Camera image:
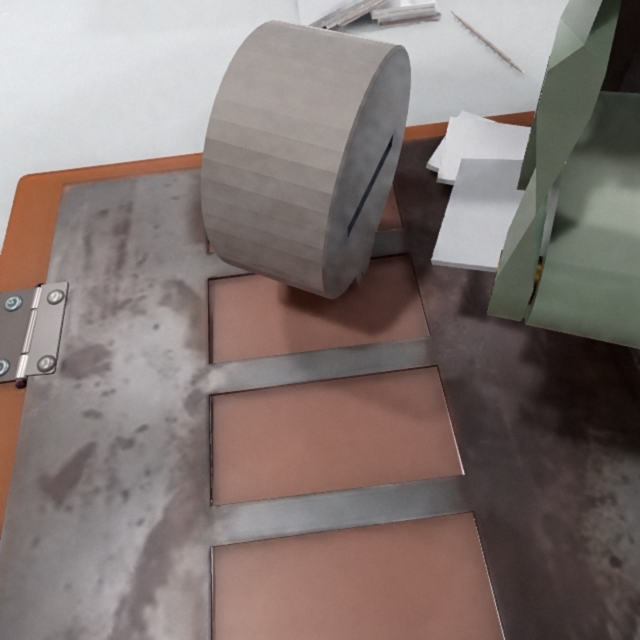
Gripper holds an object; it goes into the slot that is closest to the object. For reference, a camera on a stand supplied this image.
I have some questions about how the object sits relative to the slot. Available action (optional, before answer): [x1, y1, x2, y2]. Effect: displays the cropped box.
[280, 100, 530, 350]
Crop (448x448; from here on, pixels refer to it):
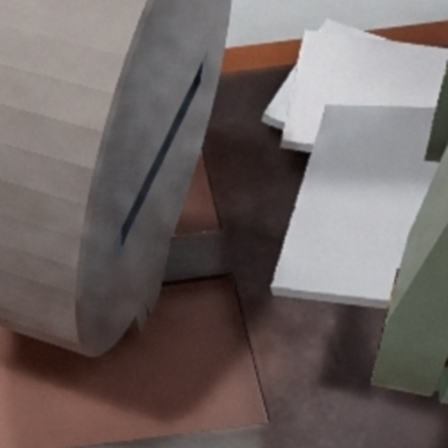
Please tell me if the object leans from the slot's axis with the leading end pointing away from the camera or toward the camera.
away
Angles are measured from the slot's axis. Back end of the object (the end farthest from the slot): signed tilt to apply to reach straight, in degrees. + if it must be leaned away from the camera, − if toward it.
10°
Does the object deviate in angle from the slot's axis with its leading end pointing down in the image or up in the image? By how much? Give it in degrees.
down, 11°
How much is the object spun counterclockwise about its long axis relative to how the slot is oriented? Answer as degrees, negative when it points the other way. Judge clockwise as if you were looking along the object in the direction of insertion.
6
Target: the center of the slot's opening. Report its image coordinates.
(163, 150)
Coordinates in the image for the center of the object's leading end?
(300, 195)
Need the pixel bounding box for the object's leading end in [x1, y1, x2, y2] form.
[271, 104, 326, 293]
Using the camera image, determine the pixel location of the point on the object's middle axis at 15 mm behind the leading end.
(401, 203)
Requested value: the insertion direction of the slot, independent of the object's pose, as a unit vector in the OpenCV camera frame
[-0.92, -0.32, 0.22]
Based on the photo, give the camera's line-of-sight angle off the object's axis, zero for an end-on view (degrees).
78°
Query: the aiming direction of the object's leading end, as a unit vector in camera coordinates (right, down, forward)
[-0.89, -0.17, 0.43]
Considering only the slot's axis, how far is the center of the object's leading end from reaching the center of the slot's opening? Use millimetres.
22.6 mm
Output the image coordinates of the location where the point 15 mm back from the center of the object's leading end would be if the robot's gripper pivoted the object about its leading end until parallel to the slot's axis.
(396, 222)
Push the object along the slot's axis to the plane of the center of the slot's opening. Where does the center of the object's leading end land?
(163, 157)
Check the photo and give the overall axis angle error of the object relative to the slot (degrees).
15°
